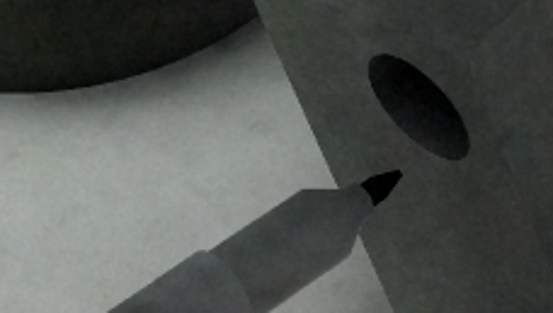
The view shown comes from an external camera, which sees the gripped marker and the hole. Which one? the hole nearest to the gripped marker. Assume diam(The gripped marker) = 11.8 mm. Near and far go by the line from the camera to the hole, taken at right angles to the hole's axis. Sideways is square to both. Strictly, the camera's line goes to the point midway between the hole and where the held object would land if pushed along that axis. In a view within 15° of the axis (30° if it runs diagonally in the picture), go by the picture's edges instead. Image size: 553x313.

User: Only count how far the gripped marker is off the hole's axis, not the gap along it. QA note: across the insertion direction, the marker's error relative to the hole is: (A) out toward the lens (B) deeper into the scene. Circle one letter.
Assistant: B

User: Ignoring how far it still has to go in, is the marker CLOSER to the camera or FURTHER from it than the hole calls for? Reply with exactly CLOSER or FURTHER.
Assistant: FURTHER

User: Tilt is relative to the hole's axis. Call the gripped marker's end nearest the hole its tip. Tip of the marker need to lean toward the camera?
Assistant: Yes

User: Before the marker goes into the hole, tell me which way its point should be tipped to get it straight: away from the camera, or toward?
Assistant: Toward

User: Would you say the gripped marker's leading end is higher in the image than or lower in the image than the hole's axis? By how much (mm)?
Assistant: lower, 4.4 mm

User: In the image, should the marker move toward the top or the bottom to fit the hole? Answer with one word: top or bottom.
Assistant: top

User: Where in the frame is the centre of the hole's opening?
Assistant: x=418, y=107

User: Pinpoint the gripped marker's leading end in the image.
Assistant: x=401, y=172

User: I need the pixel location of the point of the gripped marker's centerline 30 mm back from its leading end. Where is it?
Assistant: x=223, y=292

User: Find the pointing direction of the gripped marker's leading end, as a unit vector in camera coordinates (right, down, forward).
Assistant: [0.75, -0.43, 0.50]

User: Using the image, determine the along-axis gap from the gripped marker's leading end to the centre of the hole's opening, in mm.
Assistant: 4.4 mm

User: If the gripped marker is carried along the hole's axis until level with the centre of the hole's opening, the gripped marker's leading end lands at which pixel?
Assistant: x=424, y=150

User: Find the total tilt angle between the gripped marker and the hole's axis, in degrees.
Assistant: 11 degrees
